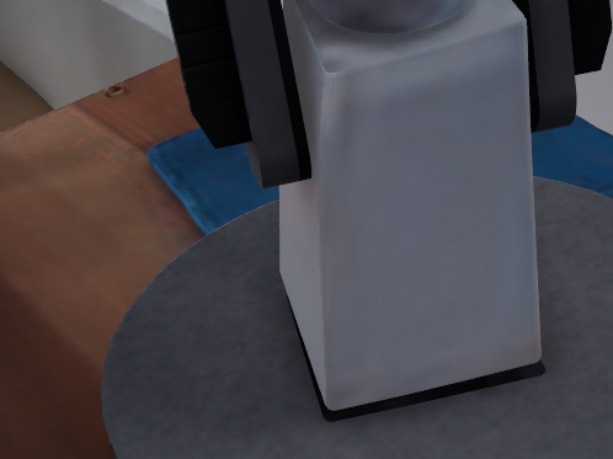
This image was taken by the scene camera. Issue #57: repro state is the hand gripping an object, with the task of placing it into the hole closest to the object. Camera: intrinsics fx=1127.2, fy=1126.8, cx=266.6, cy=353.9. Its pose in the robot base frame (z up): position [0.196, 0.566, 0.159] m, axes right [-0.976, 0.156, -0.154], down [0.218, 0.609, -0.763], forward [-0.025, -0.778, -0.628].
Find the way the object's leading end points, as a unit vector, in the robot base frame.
[0.02, -0.12, -0.99]
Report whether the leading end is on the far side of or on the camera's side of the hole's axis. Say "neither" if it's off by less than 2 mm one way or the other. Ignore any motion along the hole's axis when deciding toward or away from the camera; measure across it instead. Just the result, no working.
neither
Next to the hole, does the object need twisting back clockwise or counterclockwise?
clockwise
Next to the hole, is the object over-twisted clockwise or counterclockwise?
counterclockwise
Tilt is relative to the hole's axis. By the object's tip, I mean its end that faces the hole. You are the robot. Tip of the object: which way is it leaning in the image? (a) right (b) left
b
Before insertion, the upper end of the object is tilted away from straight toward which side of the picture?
Right
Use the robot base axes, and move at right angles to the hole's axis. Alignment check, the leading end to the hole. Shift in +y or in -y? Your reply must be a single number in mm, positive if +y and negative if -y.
-0.2
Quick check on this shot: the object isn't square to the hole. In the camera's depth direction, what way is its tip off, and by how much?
Away from the camera, 7°
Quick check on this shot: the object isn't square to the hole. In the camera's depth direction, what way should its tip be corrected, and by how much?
Toward the camera, 7°
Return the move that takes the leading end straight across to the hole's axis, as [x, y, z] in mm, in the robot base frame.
[-0.5, -0.2, 0.0]
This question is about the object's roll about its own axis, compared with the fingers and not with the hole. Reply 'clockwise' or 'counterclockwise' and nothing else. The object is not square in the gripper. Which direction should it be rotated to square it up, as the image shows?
clockwise
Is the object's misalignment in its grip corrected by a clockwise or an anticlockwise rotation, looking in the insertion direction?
Clockwise
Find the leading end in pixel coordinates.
(403, 314)
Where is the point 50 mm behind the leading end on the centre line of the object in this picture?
(392, 44)
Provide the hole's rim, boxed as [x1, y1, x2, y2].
[285, 250, 548, 424]
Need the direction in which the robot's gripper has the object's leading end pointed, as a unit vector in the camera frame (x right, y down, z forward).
[0.11, 0.69, 0.72]
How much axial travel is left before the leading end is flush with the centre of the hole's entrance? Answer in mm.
3.7 mm
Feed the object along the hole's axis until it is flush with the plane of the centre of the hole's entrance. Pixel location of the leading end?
(405, 331)
